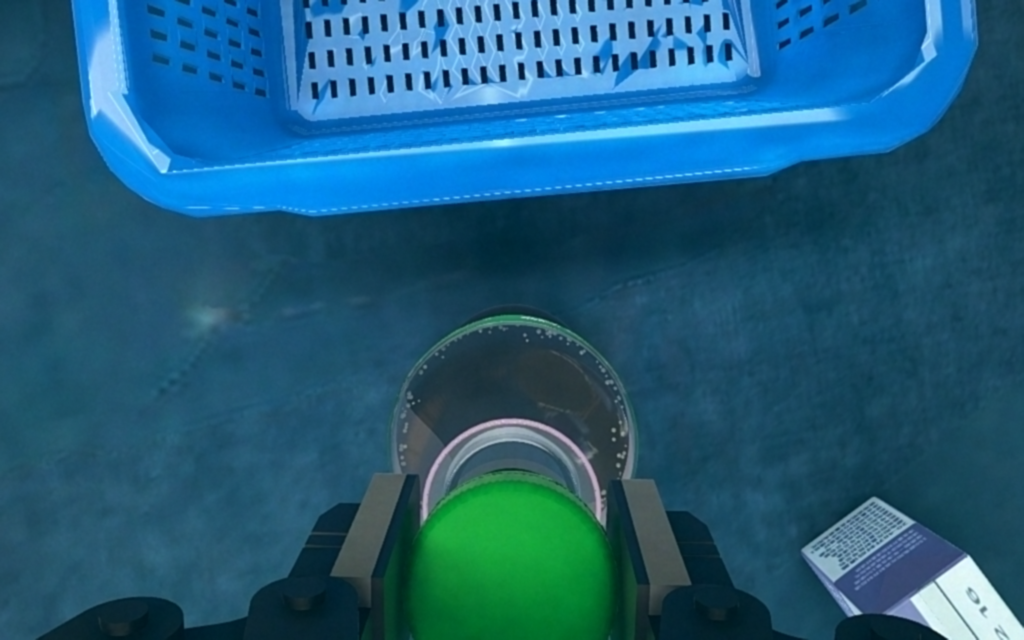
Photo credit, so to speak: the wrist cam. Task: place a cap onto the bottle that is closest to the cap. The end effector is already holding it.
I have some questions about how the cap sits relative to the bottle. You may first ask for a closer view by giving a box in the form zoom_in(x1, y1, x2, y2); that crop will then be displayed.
zoom_in(360, 320, 680, 640)
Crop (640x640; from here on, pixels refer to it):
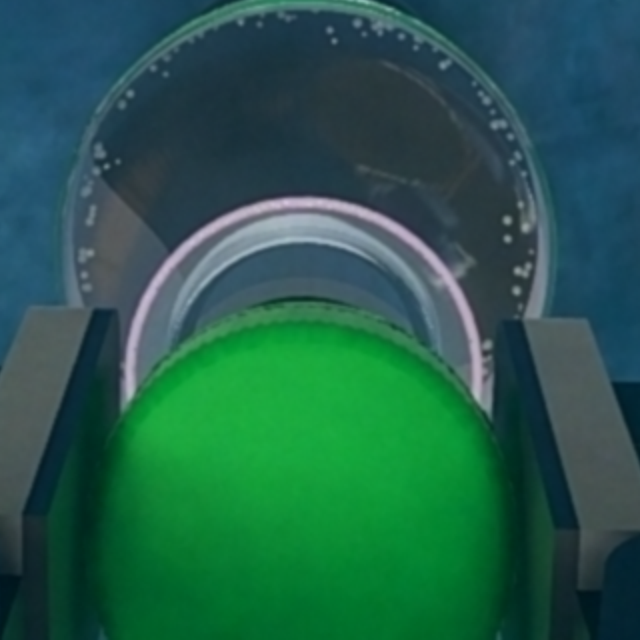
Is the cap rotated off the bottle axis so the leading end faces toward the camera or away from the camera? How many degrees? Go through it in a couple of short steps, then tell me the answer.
Leading end at [303, 505]
10 mm back along its center line: [301, 527]
If it were straight, that would be at [303, 548]
The difference has a component of 20.9 px toward the camera
At about 13.9 px/mm, that's 20.9 / 13.9 = 1.5 mm
Its rear end leans asin(1.5 / 10) = 9° that way, so its leading end points away from the camera
Final answer: away, 9°
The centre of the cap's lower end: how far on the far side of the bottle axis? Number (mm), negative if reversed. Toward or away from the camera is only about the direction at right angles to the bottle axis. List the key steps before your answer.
Leading end at [303, 505], bottle at [302, 424]
Gap along the axis ≈ 16.3 mm
Pushed straight on, it lands at [304, 445]
Its miss has a component of 21.4 px away from the camera
Scale that way ≈ 11.73 px/mm
Offset = 21.4 / 11.73 = 1.8 mm
Final answer: +1.8
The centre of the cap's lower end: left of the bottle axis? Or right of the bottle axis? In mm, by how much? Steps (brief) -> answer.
Leading end at [303, 505], bottle at [302, 424]
Gap along the axis ≈ 16.3 mm
Pushed straight on, it lands at [304, 445]
Its miss has a component of 2.0 px right
Scale that way ≈ 11.88 px/mm
Offset = 2.0 / 11.88 = 0.2 mm
Final answer: right, 0.2 mm
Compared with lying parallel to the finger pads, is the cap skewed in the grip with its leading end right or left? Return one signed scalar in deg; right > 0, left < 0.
0
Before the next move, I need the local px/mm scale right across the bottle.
11.9
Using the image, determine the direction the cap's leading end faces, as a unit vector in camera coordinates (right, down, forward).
[0.01, 0.10, 1.00]
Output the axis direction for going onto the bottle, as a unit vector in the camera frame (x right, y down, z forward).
[0.00, -0.05, 1.00]
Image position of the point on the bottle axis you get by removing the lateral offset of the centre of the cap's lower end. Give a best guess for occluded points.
[301, 481]
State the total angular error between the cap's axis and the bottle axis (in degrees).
9°
